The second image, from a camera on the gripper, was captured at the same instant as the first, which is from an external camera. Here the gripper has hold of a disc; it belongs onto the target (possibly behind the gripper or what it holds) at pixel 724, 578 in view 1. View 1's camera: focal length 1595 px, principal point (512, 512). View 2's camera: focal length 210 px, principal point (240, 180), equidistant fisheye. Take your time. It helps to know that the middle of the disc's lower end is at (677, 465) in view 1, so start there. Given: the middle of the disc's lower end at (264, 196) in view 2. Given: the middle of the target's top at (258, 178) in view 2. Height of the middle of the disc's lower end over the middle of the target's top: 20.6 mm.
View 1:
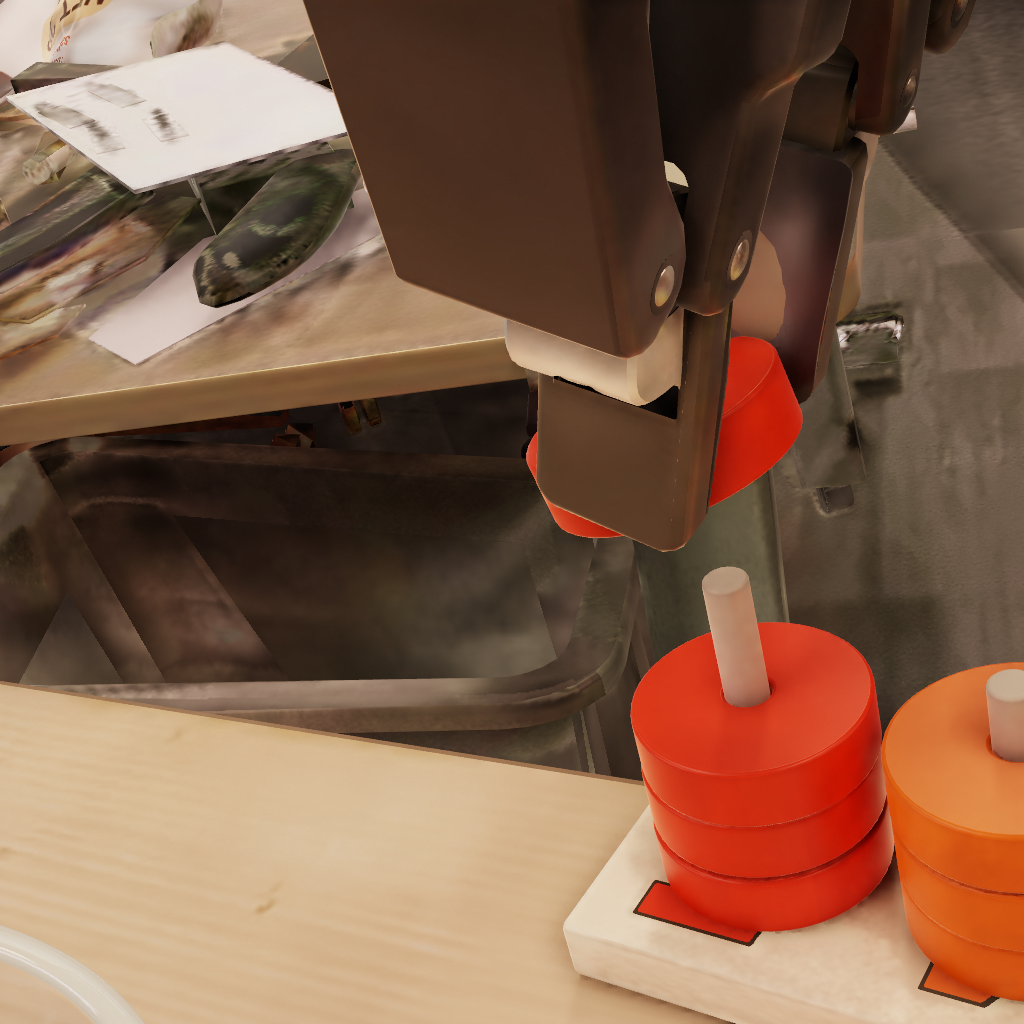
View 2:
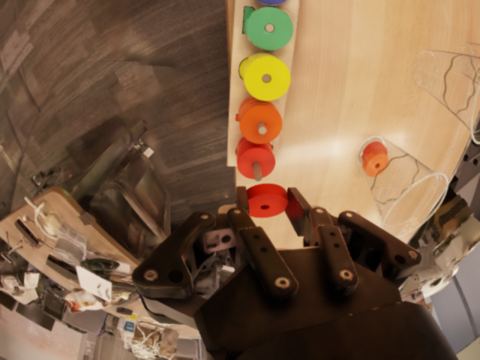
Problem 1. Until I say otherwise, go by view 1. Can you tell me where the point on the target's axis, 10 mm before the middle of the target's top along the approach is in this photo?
(712, 520)
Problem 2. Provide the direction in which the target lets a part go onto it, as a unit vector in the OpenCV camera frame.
[0.23, 0.84, 0.49]
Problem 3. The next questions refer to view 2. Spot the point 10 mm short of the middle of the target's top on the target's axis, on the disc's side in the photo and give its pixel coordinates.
(259, 185)
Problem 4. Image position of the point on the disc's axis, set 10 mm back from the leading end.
(265, 207)
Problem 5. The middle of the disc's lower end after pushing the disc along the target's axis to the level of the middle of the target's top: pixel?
(261, 180)
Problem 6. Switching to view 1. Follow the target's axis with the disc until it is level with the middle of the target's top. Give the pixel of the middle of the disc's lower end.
(702, 588)
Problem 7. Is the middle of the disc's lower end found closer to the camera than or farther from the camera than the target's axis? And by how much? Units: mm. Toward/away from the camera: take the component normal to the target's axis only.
1.3 mm closer
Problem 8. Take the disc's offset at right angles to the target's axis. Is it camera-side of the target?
Yes.
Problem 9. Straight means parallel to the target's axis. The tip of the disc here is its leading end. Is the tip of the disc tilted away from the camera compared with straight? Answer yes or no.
no
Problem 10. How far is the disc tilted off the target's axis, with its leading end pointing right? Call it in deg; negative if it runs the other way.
12
